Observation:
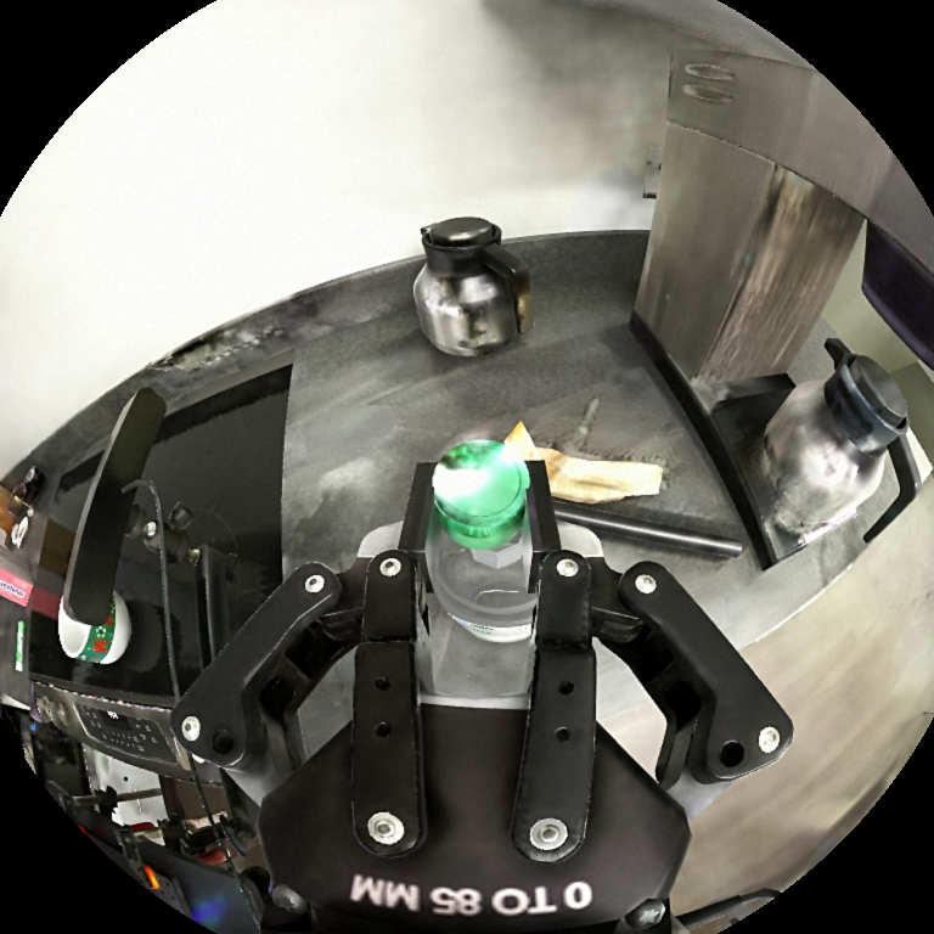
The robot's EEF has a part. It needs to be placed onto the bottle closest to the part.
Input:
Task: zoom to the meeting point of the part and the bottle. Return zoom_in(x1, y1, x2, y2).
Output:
zoom_in(370, 410, 550, 590)
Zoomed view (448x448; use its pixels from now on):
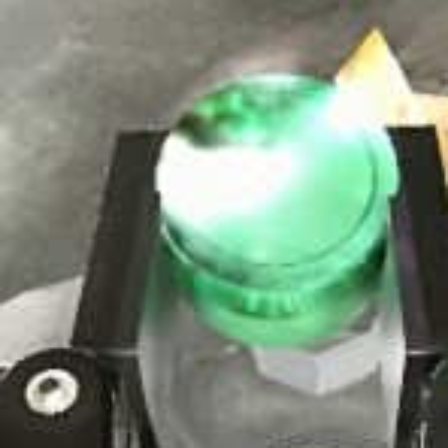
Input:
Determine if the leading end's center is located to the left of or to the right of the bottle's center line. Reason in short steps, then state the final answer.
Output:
Leading end at [279, 244], bottle at [314, 281]
Gap along the axis ≈ 6.6 mm
Pushed straight on, it lands at [282, 263]
Its miss has a component of 29.2 px to the left
Scale that way ≈ 6.93 px/mm
Offset = 29.2 / 6.93 = 4.2 mm
Final answer: left
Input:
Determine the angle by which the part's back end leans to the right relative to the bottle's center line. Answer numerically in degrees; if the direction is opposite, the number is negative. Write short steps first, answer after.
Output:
Leading end at [279, 244]
10 mm back along its center line: [277, 211]
If it were straight, that would be at [275, 211]
The difference has a component of 2.0 px to the right
At about 7.75 px/mm, that's 2.0 / 7.75 = 0.3 mm
Its back end leans asin(0.3 / 10) = 2° that way, so its leading end points to the left
Final answer: 2
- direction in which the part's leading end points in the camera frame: [0.07, 0.52, 0.85]
